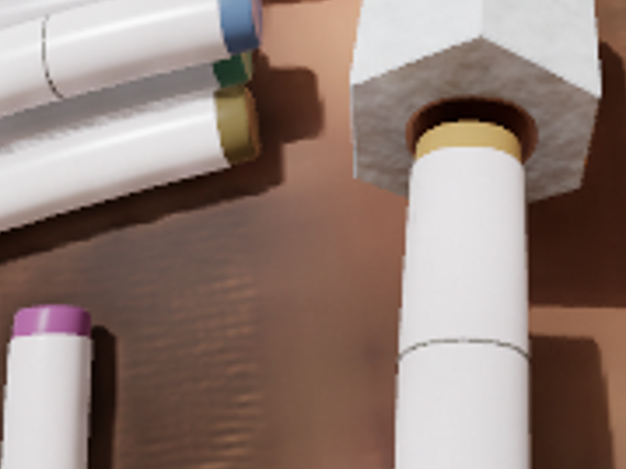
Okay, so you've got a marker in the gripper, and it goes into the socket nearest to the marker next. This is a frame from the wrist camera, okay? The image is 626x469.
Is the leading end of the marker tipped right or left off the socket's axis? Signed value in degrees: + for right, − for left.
0
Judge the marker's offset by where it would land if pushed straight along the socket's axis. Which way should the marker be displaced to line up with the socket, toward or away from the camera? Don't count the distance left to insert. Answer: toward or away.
away
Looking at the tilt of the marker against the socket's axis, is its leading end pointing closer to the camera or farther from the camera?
Closer
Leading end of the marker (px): [468, 146]
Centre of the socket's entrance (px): [471, 137]
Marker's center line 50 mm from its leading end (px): [462, 468]
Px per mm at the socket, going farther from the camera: 4.7
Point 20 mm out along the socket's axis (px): [468, 235]
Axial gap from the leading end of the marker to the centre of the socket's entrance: 5.9 mm
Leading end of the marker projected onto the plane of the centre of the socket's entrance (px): [469, 120]
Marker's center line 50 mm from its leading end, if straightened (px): [459, 449]
